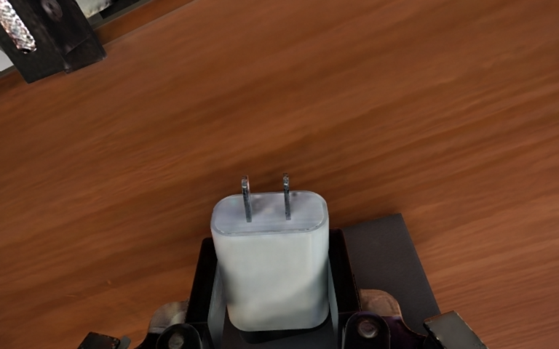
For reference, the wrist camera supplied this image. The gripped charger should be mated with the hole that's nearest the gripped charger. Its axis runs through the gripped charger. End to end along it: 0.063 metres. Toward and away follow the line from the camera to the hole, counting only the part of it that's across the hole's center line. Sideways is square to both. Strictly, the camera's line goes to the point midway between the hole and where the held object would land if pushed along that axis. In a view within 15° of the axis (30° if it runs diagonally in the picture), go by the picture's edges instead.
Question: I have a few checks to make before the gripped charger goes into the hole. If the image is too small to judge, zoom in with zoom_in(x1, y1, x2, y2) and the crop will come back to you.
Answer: zoom_in(140, 109, 380, 349)
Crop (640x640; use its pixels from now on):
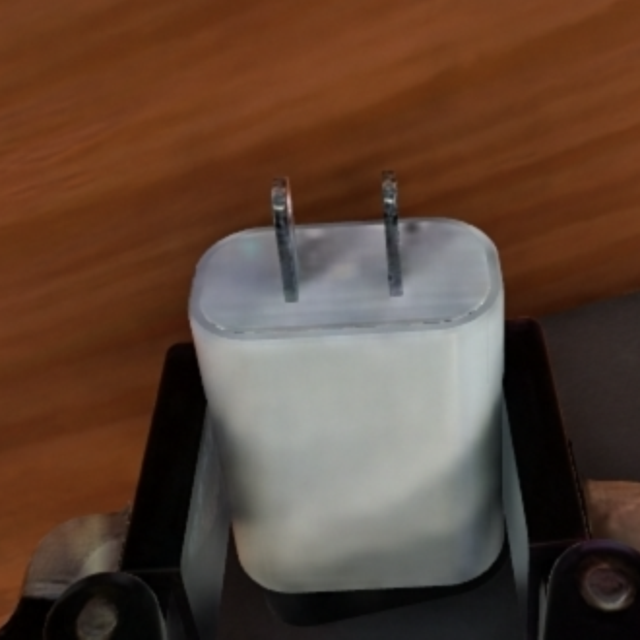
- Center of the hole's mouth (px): (385, 540)
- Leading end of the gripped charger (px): (370, 524)
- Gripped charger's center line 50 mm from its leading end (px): (342, 256)
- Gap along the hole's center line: 7.7 mm
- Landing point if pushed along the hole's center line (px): (387, 555)
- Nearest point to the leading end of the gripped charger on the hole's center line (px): (369, 509)
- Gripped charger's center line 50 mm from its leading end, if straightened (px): (239, 275)
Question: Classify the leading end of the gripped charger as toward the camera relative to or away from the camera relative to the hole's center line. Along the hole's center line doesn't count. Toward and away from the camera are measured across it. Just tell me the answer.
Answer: Toward
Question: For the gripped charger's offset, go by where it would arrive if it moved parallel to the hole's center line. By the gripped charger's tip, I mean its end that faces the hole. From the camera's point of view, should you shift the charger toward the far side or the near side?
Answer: The far side
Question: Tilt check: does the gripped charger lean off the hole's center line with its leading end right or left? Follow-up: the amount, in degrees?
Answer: Left, 14°
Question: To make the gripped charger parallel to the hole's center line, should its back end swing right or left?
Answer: Left
